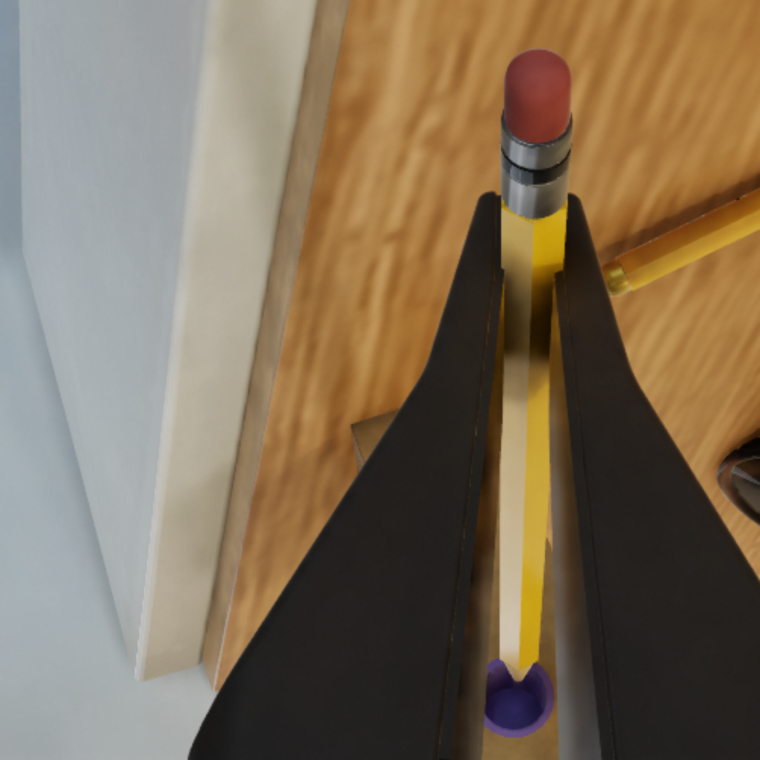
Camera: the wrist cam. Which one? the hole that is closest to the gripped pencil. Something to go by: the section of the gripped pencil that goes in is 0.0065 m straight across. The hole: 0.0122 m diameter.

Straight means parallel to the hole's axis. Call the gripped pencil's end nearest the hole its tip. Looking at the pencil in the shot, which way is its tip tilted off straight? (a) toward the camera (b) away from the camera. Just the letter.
b
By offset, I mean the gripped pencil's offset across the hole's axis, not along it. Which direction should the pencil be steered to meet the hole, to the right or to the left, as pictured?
It should be steered to the left.
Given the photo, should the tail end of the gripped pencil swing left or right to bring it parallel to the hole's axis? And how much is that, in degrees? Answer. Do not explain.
0°
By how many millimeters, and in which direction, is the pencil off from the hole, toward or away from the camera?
2.3 mm away from the camera
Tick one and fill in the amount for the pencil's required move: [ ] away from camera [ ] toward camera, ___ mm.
Toward camera, 2.3 mm
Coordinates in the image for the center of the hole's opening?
(513, 695)
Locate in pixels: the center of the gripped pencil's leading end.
(518, 675)
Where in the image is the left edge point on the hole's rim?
(479, 694)
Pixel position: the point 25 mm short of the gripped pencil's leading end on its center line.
(519, 629)
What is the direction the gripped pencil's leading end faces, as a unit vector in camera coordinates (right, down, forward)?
[0.01, 0.58, 0.81]
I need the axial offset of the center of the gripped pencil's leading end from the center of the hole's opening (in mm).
3.9
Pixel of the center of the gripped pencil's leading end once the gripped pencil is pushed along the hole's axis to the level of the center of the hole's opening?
(517, 683)
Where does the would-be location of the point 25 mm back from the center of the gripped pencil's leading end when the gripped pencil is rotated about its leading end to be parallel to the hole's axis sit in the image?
(519, 625)
